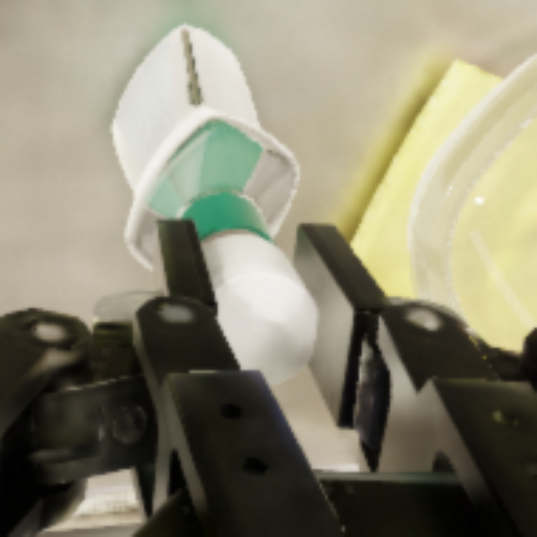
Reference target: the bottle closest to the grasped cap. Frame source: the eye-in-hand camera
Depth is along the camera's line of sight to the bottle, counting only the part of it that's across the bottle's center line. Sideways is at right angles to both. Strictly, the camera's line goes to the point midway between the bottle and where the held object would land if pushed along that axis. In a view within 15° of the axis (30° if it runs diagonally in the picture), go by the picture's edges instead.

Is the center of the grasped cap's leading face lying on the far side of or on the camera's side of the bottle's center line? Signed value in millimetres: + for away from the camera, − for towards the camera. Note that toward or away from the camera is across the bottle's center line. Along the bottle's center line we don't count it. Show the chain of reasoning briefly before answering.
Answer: Leading end at [236, 289], bottle at [232, 268]
Gap along the axis ≈ 12.2 mm
Pushed straight on, it lands at [226, 260]
Its miss has a component of 9.5 px towards the camera
Scale that way ≈ 4.21 px/mm
Offset = 9.5 / 4.21 = 2.3 mm
So: -2.3
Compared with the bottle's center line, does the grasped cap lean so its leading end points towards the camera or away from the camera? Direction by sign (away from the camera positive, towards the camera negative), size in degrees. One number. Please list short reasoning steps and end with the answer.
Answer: Leading end at [236, 289]
10 mm back along its center line: [246, 311]
If it were straight, that would be at [245, 316]
The difference has a component of 4.5 px towards the camera
At about 4.64 px/mm, that's 4.5 / 4.64 = 1.0 mm
Its rear end leans asin(1.0 / 10) = 6° that way, so its leading end points away from the camera
So: 6
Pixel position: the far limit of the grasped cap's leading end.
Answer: [253, 339]
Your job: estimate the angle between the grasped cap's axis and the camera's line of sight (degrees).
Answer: 26
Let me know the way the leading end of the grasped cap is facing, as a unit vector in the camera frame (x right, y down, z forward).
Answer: [-0.01, -0.29, 0.96]
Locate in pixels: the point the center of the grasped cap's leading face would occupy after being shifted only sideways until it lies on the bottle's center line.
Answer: [242, 298]
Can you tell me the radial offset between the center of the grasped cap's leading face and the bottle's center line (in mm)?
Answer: 2.3
